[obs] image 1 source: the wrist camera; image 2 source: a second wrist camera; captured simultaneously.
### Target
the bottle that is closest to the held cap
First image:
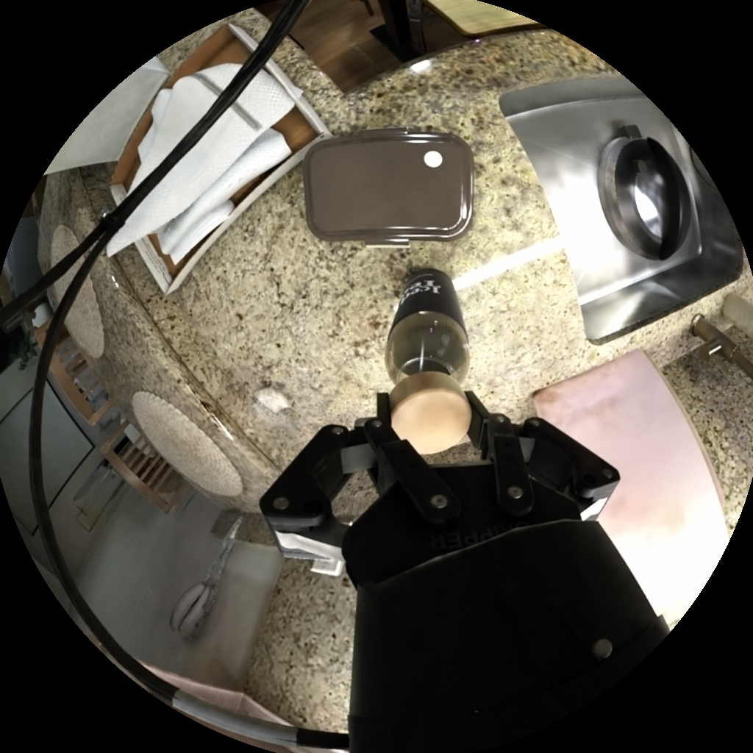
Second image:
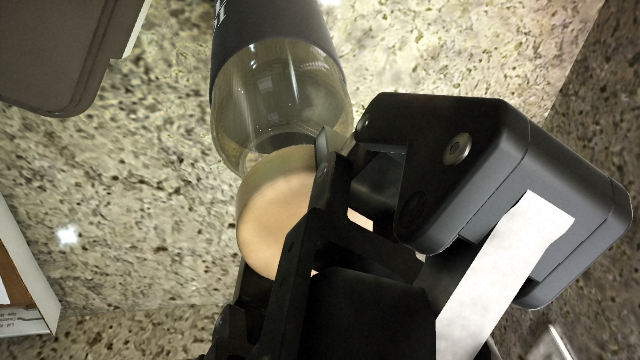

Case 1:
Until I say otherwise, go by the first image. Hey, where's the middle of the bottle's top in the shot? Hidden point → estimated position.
[425, 383]

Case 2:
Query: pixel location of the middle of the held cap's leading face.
[425, 404]

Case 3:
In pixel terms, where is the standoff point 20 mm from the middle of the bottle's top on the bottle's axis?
[424, 401]

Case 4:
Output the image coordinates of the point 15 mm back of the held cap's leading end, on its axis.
[429, 419]

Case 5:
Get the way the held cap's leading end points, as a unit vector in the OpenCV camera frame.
[-0.01, -0.51, 0.86]

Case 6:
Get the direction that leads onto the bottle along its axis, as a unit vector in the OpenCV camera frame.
[0.19, -0.57, 0.80]

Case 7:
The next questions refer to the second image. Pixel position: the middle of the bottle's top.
[288, 168]

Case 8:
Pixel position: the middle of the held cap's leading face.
[300, 201]

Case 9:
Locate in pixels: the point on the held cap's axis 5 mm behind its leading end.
[302, 208]

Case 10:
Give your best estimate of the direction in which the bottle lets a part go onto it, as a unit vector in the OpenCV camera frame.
[-0.15, -0.67, 0.73]

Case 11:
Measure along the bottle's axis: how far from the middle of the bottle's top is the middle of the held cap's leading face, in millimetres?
19 mm

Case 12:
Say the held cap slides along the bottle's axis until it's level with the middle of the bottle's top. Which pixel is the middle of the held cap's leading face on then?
[294, 168]

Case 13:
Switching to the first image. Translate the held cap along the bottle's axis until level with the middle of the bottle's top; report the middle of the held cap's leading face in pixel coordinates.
[426, 386]

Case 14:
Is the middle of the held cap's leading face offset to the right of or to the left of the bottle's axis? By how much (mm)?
right, 1 mm

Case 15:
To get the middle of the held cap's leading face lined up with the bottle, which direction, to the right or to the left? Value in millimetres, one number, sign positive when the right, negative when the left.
-1

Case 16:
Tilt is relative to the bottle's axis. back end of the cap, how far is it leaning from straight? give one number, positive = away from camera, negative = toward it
-4°

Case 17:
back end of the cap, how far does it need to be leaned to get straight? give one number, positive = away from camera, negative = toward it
+4°

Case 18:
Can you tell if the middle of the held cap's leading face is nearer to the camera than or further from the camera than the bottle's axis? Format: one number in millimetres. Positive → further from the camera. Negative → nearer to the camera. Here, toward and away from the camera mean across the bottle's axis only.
+3

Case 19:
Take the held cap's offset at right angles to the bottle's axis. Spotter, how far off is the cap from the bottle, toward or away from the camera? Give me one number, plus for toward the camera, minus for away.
-3 mm

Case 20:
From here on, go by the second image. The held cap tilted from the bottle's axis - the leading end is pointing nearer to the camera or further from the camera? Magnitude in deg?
further, 12°

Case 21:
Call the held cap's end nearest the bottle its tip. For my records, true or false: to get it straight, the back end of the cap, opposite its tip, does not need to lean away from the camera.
False

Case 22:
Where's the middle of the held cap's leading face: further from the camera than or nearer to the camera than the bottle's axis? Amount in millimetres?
further, 1 mm
